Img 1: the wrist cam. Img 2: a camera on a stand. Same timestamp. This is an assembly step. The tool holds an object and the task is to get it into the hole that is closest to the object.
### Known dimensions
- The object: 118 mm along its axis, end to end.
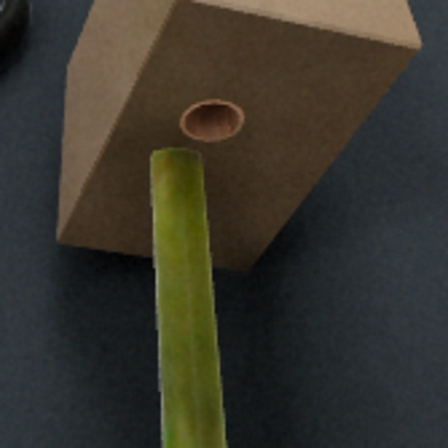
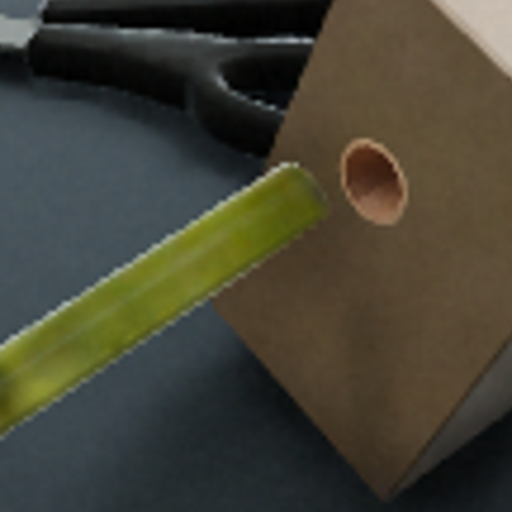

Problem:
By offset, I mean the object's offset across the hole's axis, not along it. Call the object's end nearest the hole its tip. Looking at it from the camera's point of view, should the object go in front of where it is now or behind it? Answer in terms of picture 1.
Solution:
front
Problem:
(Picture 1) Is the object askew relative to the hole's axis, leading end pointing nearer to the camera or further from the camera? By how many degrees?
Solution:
7° nearer
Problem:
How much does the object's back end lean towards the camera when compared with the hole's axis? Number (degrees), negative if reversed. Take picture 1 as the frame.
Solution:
-7
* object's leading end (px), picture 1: (175, 151)
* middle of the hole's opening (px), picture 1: (212, 121)
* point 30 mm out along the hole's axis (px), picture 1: (233, 326)
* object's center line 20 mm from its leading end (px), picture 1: (183, 293)
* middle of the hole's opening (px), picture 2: (372, 182)
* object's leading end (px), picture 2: (310, 187)
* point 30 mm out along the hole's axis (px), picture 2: (162, 300)
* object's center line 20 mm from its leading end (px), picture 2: (174, 280)
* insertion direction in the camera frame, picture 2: [0.74, -0.44, 0.51]
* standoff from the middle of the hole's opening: 4 mm
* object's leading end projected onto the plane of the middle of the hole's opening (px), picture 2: (333, 174)
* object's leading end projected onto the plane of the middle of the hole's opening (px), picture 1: (174, 130)
